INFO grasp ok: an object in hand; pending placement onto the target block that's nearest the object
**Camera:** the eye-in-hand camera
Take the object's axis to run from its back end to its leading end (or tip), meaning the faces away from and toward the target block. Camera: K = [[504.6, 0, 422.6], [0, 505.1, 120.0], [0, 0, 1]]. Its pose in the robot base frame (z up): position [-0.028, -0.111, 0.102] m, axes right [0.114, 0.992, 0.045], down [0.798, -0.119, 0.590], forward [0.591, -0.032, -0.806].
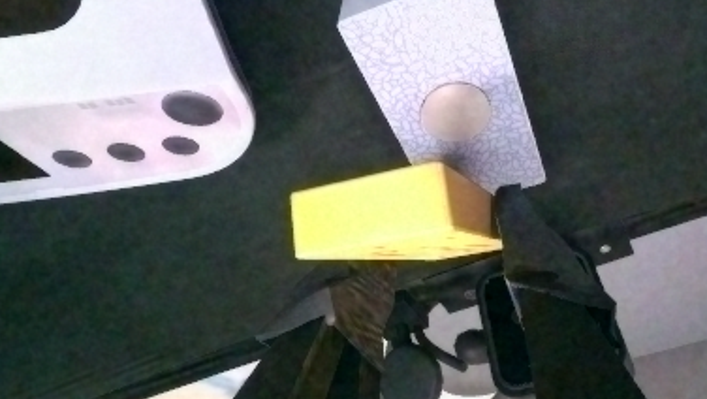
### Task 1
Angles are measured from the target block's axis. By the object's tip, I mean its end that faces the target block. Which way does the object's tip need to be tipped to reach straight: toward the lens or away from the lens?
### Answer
Away from the lens, by 36°.
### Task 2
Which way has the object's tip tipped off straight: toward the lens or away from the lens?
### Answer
Toward the lens, by 36°.
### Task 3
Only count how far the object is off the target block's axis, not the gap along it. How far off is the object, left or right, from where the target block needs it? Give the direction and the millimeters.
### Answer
8.1 mm left
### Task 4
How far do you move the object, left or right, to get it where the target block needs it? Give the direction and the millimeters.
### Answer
8.1 mm right
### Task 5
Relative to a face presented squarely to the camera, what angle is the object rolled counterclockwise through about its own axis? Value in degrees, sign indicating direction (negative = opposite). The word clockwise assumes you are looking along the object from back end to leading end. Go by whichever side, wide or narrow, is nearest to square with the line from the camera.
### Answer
16
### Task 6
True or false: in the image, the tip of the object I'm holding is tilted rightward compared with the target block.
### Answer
False
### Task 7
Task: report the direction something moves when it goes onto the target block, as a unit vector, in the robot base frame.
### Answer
[0.00, 0.00, -1.00]
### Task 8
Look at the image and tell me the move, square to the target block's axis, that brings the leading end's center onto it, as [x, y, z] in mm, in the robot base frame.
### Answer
[-0.3, 8.1, 0.0]
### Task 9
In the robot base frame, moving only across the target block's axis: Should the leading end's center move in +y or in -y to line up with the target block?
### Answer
+y
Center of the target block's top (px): [456, 114]
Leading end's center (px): [432, 200]
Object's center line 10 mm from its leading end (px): [440, 247]
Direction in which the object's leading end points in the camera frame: [-0.15, -0.94, 0.31]
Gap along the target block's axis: 30.0 mm
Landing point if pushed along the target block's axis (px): [426, 119]
